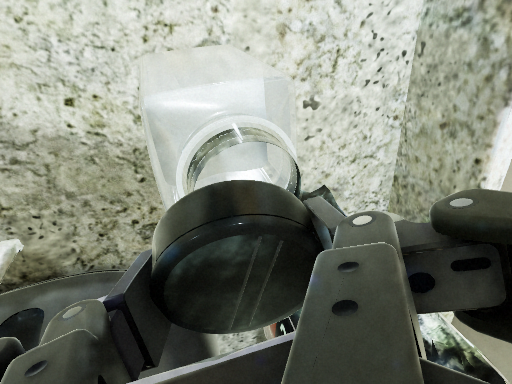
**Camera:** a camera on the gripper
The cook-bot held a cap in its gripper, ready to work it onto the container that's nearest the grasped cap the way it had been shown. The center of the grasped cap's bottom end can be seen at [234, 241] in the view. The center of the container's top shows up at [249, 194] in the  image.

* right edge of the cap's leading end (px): [308, 215]
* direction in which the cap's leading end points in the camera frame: [-0.18, -0.62, 0.76]
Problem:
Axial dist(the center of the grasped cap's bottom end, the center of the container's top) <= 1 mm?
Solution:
no
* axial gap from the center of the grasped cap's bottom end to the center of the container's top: 23.0 mm
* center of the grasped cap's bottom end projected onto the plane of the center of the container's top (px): [221, 207]
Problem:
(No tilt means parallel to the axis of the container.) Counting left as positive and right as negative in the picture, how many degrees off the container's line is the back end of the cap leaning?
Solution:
8°
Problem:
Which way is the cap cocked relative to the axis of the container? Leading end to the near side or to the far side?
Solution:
near side
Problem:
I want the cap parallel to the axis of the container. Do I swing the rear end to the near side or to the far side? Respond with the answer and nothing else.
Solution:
near side
